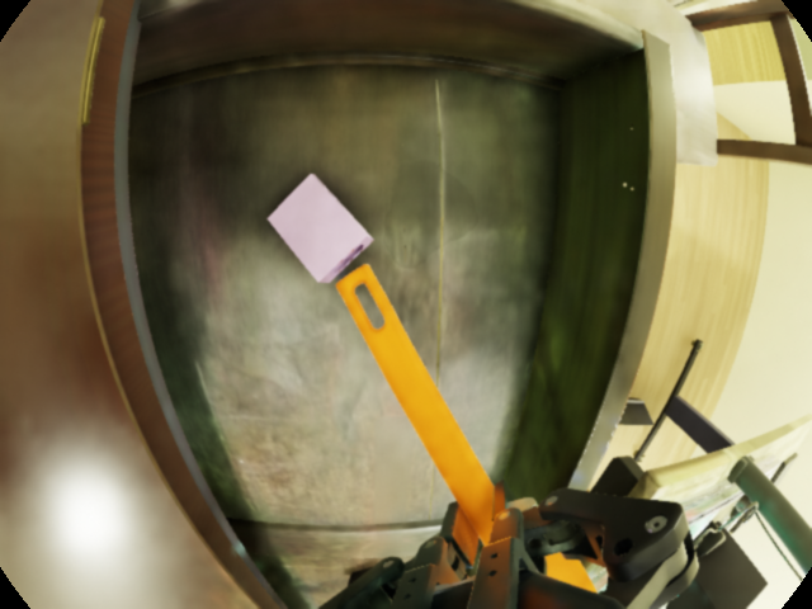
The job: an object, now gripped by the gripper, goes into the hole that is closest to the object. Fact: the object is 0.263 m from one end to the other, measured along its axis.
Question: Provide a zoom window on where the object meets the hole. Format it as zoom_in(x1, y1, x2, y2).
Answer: zoom_in(290, 190, 490, 390)
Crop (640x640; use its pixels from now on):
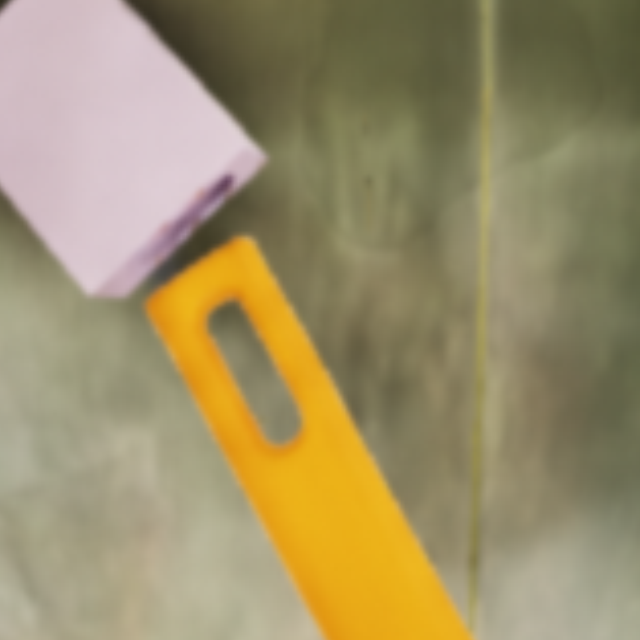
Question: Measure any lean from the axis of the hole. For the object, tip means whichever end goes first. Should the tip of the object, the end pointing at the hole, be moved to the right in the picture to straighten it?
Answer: No
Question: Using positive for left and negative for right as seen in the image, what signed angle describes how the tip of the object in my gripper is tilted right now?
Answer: -12°
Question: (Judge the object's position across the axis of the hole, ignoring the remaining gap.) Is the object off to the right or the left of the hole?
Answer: It's off to the left.
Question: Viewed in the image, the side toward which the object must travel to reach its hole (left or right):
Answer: Right
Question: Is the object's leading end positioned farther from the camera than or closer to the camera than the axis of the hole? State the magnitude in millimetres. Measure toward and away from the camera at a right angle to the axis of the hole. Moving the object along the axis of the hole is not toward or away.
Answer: Unclear from this view: probably between 6 mm closer and 5 mm farther. I'd look again from closer, or from another side.
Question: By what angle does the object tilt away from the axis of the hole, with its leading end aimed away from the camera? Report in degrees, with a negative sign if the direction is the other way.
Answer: 8
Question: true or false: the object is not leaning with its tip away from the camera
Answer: false
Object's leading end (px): (194, 267)
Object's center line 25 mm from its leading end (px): (264, 397)
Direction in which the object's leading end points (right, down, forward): [-0.49, -0.84, 0.22]
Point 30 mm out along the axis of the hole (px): (303, 356)
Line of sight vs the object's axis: 68°
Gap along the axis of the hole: 7 mm
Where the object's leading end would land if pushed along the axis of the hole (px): (166, 235)
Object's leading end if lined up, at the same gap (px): (212, 252)
